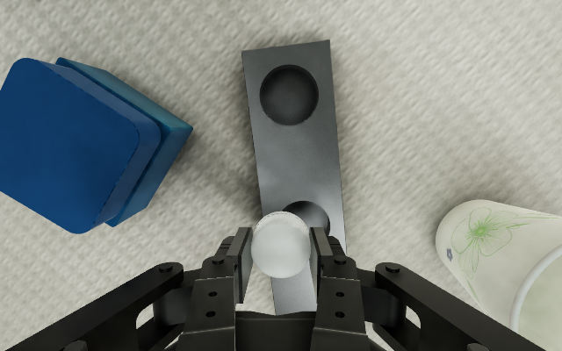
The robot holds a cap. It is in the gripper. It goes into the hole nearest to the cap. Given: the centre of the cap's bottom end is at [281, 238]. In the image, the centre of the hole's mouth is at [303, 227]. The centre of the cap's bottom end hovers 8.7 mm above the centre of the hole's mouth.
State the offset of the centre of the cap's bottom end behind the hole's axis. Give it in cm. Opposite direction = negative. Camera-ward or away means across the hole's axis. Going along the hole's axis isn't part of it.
0.3
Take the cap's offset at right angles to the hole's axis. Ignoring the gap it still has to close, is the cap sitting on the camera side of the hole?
No
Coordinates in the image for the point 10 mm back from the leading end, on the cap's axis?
[281, 245]
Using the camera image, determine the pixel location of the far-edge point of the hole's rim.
[304, 252]
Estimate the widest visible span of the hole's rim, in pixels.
55 px
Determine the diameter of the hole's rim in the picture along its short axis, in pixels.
52 px
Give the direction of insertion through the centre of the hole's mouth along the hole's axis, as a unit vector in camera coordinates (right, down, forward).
[0.02, -0.18, 0.98]
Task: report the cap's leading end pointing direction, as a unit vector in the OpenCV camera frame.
[0.02, -0.16, 0.99]
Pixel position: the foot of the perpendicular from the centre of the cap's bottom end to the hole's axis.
[303, 232]
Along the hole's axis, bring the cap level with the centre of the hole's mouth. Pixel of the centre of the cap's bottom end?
[281, 232]
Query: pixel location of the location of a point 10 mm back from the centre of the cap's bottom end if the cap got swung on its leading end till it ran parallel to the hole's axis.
[281, 245]
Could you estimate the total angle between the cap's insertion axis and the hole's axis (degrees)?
1°
